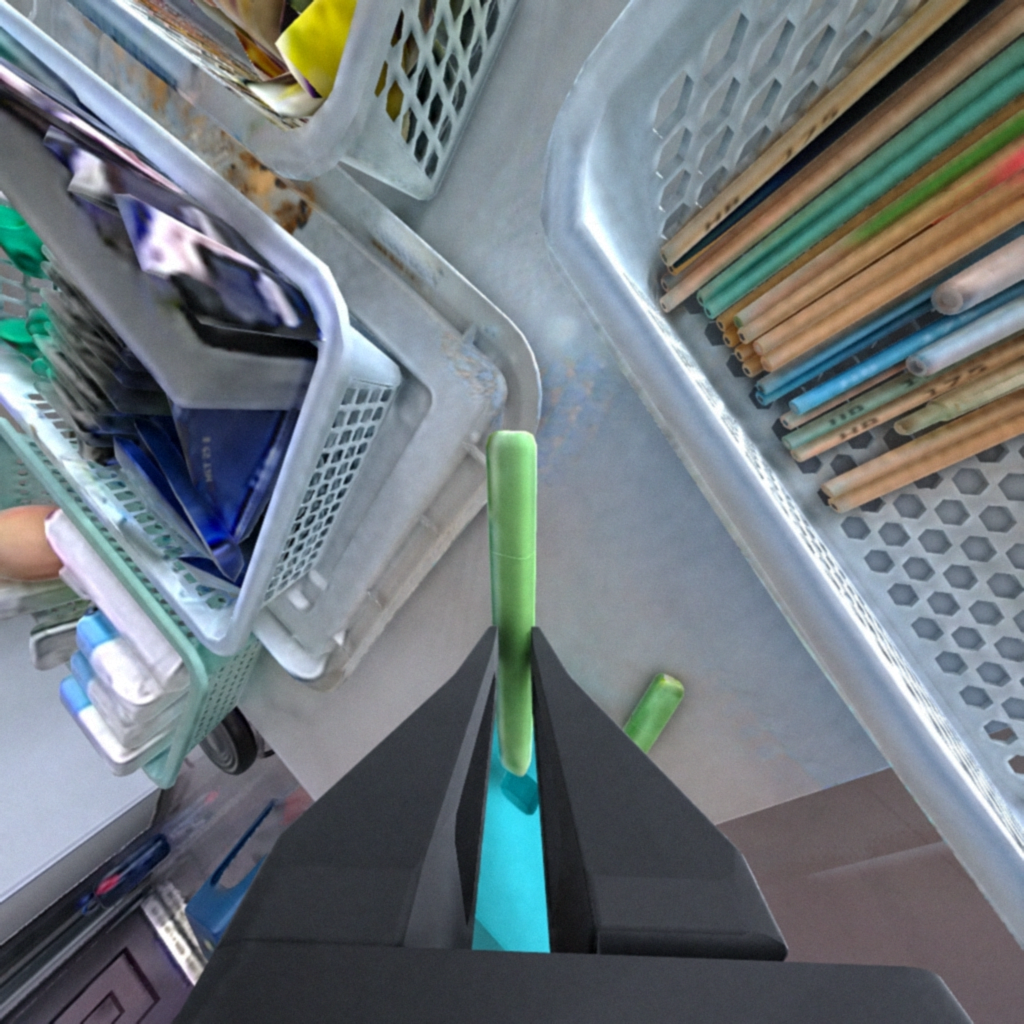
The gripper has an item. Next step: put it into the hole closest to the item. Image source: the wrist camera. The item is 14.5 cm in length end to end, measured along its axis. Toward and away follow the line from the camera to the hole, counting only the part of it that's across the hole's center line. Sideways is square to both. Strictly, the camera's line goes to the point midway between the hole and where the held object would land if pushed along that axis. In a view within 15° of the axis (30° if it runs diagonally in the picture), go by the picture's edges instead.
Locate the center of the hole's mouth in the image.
(520, 789)
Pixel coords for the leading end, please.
(514, 764)
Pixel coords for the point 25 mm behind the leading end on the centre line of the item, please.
(514, 724)
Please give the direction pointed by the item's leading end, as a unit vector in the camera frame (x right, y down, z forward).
[0.01, 0.94, 0.34]
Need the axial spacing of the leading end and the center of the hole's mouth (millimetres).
17.9
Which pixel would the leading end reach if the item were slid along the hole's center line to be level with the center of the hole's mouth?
(503, 788)
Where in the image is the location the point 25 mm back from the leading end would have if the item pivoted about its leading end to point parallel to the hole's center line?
(531, 726)
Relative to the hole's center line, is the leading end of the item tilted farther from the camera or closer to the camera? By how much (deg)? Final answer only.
8° farther
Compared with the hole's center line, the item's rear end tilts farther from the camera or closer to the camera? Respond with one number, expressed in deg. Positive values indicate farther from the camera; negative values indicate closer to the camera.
-8
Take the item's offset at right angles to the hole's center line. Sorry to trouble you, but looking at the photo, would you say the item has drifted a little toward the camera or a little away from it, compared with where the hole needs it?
toward
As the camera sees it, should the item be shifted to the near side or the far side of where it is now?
the far side
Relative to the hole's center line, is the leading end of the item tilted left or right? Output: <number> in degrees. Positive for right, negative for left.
15
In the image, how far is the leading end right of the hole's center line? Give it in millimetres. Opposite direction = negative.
-6.9
